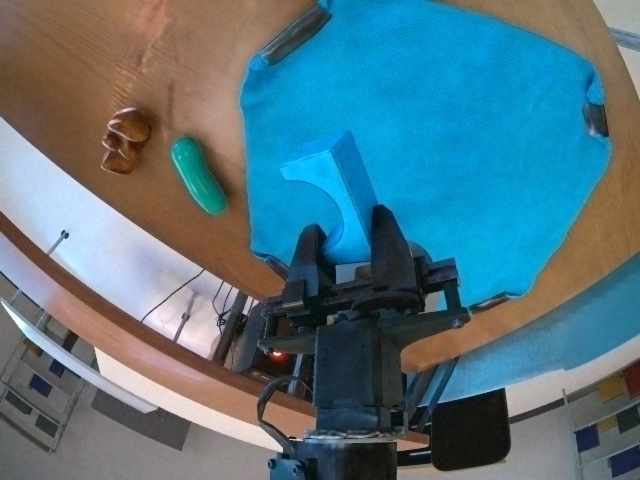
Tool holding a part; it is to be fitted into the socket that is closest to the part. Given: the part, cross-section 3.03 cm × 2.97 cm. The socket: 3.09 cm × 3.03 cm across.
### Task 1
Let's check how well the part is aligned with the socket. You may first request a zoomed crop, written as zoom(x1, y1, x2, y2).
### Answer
zoom(230, 120, 460, 350)
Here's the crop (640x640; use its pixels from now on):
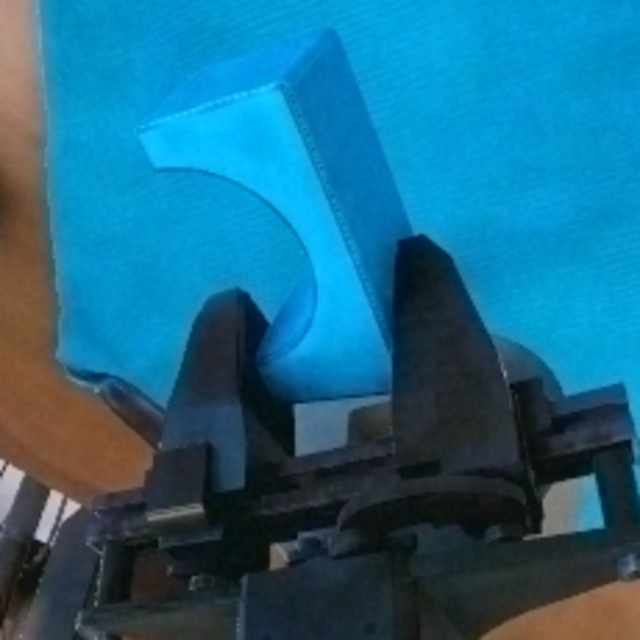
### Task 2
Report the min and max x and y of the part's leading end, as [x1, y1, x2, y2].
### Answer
[269, 300, 438, 409]
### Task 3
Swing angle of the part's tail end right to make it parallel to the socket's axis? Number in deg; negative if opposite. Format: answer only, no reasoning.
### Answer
-5.0
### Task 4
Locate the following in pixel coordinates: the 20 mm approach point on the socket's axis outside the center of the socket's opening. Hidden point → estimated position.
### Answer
(374, 385)
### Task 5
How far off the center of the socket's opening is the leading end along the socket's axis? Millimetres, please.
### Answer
31.5 mm
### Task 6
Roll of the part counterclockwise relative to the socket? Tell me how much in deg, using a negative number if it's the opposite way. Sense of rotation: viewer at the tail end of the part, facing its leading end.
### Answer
-8.9
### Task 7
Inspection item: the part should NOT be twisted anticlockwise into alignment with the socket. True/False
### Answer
False
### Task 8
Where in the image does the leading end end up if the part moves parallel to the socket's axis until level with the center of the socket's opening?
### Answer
(408, 450)
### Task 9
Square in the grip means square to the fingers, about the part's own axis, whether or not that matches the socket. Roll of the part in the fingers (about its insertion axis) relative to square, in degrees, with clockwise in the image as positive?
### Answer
10.5°
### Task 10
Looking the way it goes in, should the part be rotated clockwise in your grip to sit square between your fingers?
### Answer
No
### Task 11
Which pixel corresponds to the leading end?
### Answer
(356, 353)
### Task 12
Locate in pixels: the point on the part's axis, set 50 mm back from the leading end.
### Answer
(261, 129)
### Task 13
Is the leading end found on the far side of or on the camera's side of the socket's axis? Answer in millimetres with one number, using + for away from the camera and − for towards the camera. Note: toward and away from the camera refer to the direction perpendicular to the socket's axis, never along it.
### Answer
-2.1
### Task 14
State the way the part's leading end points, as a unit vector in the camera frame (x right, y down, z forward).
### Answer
[0.39, 0.79, 0.47]
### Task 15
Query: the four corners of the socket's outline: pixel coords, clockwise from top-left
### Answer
(349, 409), (467, 380), (472, 484), (339, 511)
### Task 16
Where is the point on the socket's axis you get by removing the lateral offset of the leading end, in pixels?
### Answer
(354, 347)
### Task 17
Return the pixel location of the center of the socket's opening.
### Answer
(406, 444)
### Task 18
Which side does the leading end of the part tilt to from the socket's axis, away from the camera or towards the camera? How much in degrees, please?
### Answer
Towards, 5.6°
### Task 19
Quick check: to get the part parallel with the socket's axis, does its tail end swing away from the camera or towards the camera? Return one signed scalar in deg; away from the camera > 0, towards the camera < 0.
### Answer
-5.6
